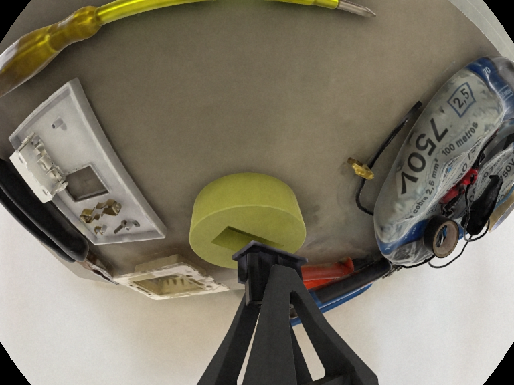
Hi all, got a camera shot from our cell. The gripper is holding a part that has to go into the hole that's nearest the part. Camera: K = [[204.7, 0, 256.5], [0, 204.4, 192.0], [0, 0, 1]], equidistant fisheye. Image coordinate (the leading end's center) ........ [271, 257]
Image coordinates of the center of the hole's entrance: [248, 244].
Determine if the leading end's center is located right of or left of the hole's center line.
Right
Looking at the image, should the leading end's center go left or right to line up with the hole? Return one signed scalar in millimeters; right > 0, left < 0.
-12.7
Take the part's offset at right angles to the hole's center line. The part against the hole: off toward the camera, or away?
toward the camera
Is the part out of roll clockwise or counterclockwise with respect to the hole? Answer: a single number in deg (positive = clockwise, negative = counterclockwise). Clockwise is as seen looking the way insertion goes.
1
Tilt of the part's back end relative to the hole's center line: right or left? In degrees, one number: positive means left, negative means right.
1
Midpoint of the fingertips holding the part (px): [272, 272]
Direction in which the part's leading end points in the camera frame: [-0.08, -0.68, 0.72]
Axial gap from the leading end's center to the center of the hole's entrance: 16.3 mm
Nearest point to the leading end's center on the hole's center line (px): [250, 267]
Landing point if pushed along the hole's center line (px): [268, 233]
